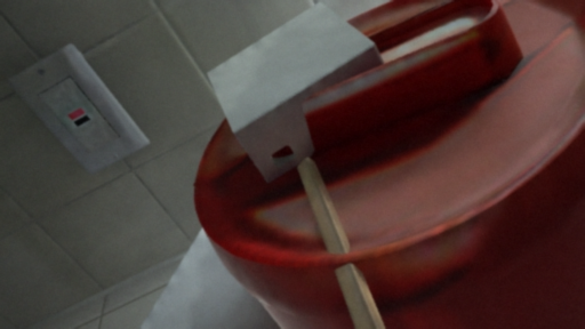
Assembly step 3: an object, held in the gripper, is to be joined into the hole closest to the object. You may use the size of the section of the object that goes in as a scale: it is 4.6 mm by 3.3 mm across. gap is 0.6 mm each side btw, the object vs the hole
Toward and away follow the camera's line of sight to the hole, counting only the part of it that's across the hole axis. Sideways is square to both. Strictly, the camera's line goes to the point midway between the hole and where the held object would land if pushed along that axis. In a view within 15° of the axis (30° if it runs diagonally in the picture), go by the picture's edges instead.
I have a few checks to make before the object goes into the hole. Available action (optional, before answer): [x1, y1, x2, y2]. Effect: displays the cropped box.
[260, 110, 380, 230]
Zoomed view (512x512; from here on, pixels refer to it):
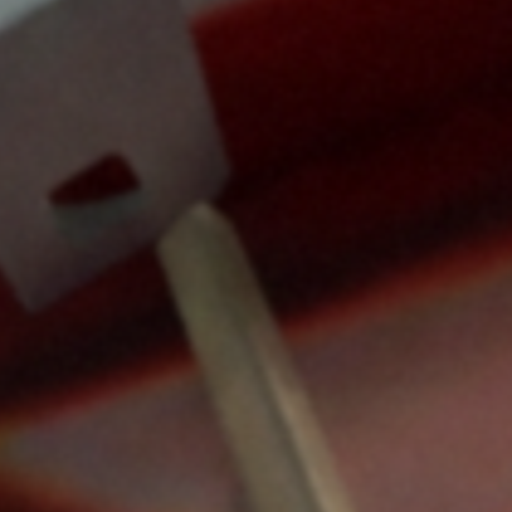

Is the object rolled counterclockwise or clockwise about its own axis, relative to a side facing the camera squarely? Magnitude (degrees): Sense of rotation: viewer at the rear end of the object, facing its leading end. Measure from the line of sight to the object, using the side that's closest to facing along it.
26° counterclockwise

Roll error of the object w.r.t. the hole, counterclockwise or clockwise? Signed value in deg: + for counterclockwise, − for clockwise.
17

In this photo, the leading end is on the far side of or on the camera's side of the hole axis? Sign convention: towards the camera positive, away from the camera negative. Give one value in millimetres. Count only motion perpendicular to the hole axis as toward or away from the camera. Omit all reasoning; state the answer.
-4

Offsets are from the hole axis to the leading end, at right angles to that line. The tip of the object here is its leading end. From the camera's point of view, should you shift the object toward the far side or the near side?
The near side

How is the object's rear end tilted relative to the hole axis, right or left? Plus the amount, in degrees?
5° left

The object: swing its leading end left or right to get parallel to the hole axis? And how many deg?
5° left

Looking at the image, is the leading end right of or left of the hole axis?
right
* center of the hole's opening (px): [95, 198]
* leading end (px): [194, 237]
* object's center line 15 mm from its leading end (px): [245, 364]
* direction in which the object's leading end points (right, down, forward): [-0.18, -0.49, 0.85]

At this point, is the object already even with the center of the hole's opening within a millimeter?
no
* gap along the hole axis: 3 mm
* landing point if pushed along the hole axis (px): [180, 215]
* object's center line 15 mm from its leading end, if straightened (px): [266, 353]
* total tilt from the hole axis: 5°
